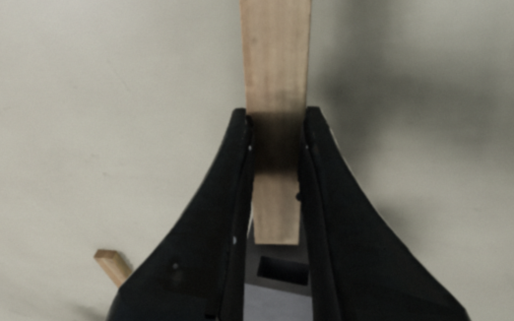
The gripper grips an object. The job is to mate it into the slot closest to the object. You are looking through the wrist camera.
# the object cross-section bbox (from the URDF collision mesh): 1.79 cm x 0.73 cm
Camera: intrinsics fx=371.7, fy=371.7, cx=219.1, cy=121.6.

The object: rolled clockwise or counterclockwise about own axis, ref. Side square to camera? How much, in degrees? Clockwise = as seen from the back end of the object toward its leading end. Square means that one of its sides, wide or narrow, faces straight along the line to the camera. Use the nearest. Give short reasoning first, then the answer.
Across its leading end, its midline runs from (255, 236) to (298, 237)
Square to the camera, that would run from (255, 236) to (298, 238)
So it's rolled about 1° counterclockwise
Final answer: 1° counterclockwise

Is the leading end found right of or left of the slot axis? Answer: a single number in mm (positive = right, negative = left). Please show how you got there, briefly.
Leading end at (276, 237), slot at (283, 270)
Gap along the axis ≈ 4.8 mm
Pushed straight in, it lands at (276, 244)
Its miss has a component of 5.5 px left
Scale that way ≈ 2.44 px/mm
Offset = 5.5 / 2.44 = 2.3 mm
Final answer: -2.3

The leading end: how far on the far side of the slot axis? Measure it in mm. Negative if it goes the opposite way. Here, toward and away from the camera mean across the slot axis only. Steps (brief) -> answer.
Leading end at (276, 237), slot at (283, 270)
Gap along the axis ≈ 4.8 mm
Pushed straight in, it lands at (276, 244)
Its miss has a component of 26.3 px farther from the camera
Scale that way ≈ 2.16 px/mm
Offset = 26.3 / 2.16 = 12.2 mm
Final answer: +12.2

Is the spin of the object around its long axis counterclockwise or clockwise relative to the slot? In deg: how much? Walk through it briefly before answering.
Across its leading end, its midline runs from (255, 236) to (298, 237)
Matched to the slot, that would run from (255, 233) to (298, 241)
So it's rolled about 11° counterclockwise
Final answer: 11° counterclockwise
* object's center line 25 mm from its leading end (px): (276, 197)
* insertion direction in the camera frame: [0.12, 0.79, 0.60]
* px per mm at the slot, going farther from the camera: 2.3
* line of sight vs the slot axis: 31°
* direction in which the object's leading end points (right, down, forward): [0.10, 0.79, 0.60]
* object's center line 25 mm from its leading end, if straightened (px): (274, 197)
